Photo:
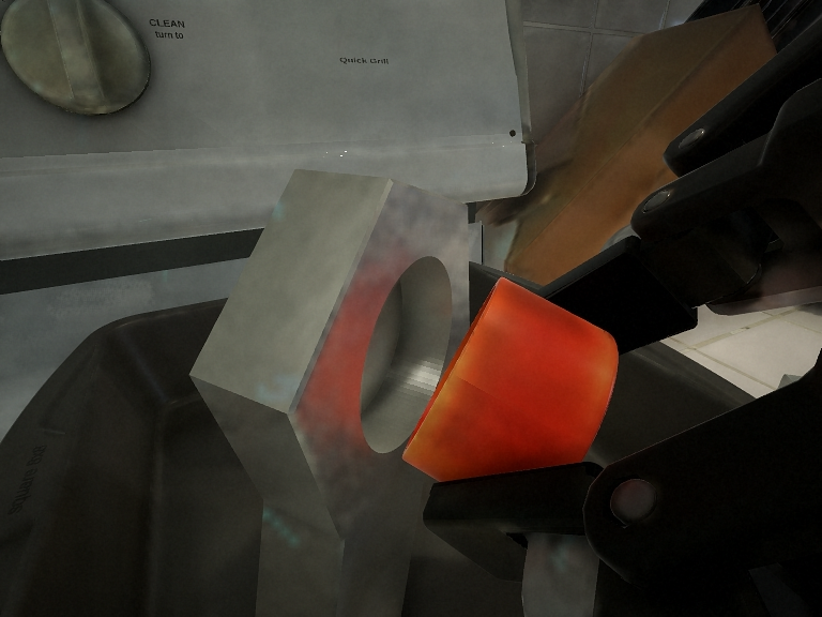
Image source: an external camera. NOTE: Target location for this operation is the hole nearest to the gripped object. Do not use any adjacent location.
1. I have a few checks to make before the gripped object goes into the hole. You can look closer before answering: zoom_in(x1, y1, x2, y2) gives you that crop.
zoom_in(270, 180, 630, 540)
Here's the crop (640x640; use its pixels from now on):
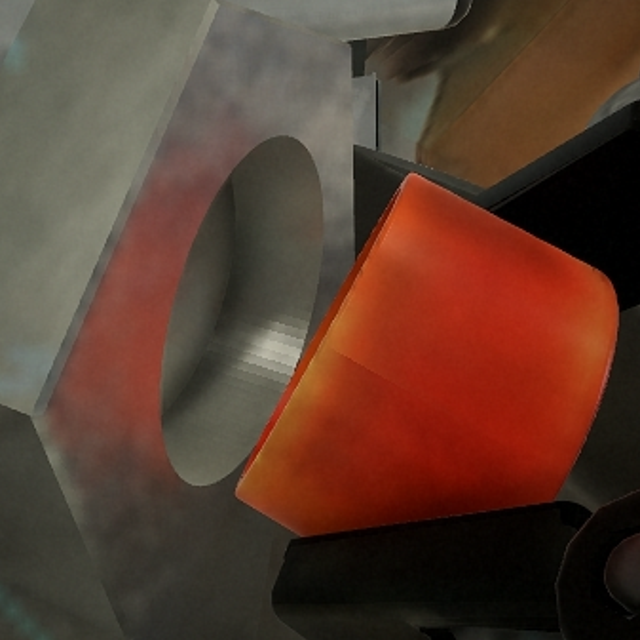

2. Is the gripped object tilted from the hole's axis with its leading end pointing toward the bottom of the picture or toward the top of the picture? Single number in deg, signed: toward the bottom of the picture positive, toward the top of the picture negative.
-14

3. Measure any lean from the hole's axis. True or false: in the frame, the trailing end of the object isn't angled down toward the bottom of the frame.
False

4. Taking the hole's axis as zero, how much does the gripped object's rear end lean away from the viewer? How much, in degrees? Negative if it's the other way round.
18

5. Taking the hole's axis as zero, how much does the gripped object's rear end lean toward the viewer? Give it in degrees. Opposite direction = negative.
-18
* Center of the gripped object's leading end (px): [322, 329]
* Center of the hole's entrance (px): [256, 310]
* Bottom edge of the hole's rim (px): [208, 485]
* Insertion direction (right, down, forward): [-0.89, -0.21, 0.41]
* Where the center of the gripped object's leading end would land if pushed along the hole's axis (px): [255, 310]
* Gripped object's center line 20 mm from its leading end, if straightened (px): [492, 378]
